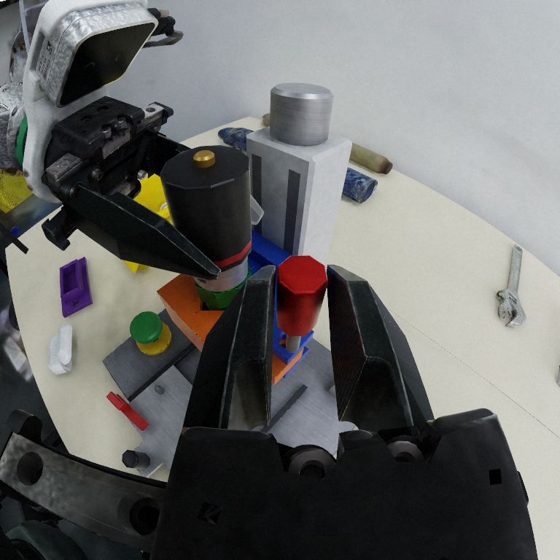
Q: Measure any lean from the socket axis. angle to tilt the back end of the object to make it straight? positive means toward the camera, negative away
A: -3°

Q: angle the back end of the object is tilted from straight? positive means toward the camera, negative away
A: +3°

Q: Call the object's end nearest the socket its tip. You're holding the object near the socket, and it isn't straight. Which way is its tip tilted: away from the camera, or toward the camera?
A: away

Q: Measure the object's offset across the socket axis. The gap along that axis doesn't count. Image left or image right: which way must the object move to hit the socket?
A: Image left

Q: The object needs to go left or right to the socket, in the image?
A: Left

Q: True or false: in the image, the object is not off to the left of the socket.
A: True

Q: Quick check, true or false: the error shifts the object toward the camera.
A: True

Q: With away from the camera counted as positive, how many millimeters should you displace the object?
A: 7.6 mm

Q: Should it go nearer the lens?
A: No
